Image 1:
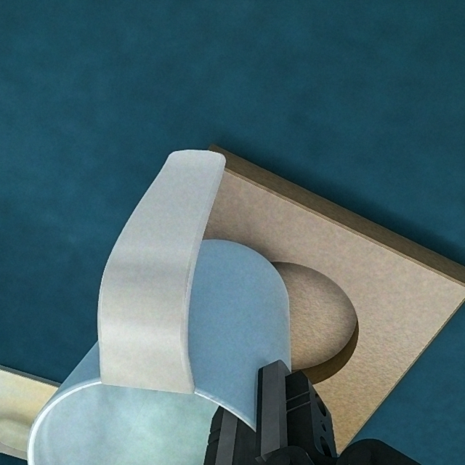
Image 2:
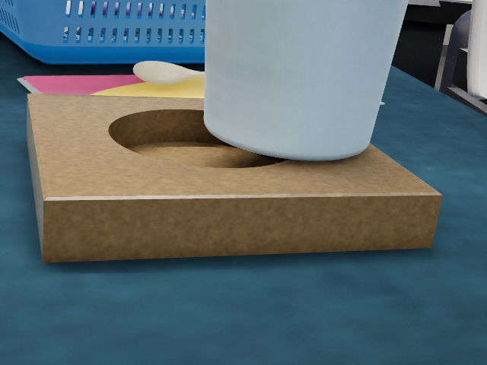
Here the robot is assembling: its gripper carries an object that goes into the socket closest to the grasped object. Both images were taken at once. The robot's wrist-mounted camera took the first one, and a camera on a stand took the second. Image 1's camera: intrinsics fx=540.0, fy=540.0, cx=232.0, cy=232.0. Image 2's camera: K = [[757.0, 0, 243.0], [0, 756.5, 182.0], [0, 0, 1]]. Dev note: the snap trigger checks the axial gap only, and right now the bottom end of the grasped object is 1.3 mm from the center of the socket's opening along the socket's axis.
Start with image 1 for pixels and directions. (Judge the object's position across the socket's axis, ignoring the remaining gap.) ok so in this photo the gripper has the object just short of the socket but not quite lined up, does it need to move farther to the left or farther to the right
farther to the right
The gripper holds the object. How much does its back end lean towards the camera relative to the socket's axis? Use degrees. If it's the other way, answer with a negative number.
1
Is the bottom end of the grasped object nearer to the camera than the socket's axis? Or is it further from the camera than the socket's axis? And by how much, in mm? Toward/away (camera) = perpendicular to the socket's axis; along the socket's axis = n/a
8.9 mm nearer
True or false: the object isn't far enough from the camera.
True
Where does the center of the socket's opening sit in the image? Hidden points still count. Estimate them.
(280, 328)
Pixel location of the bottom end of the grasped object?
(220, 299)
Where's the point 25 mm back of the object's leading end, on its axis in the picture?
(209, 331)
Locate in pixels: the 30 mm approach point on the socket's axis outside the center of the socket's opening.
(275, 371)
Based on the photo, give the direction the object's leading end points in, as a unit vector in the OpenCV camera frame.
[0.16, -0.41, 0.90]
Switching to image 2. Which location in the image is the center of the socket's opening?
(205, 135)
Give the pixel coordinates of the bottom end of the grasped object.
(285, 134)
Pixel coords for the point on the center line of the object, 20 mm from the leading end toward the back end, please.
(293, 83)
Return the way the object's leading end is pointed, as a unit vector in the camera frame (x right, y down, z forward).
[-0.12, 0.93, 0.35]
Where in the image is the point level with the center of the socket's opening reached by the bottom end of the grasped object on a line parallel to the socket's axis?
(285, 137)
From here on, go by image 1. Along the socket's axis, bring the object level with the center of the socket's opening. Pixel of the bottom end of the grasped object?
(220, 298)
